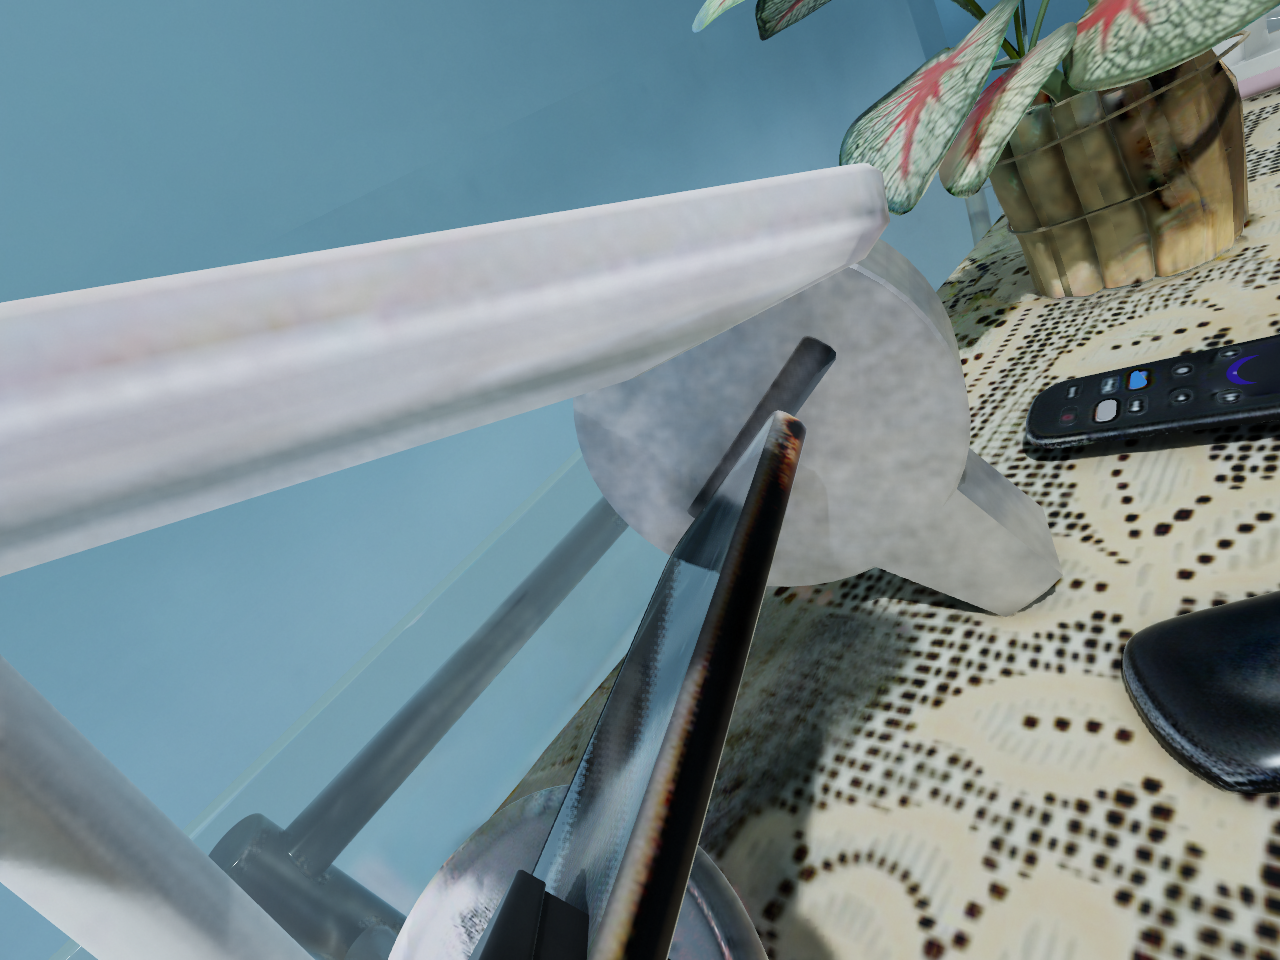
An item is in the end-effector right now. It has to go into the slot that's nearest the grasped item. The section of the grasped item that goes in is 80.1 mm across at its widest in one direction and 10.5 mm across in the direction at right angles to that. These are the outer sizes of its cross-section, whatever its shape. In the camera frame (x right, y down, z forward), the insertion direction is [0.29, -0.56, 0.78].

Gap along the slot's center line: 14 mm
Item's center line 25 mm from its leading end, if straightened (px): (717, 539)
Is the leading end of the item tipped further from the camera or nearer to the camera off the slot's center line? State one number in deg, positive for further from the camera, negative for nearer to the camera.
-4
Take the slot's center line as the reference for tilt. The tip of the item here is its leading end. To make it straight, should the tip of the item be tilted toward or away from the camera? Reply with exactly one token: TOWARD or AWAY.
AWAY
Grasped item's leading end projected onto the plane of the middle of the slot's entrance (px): (740, 467)
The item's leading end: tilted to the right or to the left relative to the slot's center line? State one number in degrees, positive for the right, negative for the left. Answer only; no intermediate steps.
2
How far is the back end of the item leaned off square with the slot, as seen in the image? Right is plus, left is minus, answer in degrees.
-2°
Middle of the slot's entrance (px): (754, 442)
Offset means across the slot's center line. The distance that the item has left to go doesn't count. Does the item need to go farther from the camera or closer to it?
Closer to the camera, by 11 mm.
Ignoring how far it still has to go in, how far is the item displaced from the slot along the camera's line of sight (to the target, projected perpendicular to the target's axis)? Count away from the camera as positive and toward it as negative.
+11 mm
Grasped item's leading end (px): (733, 490)
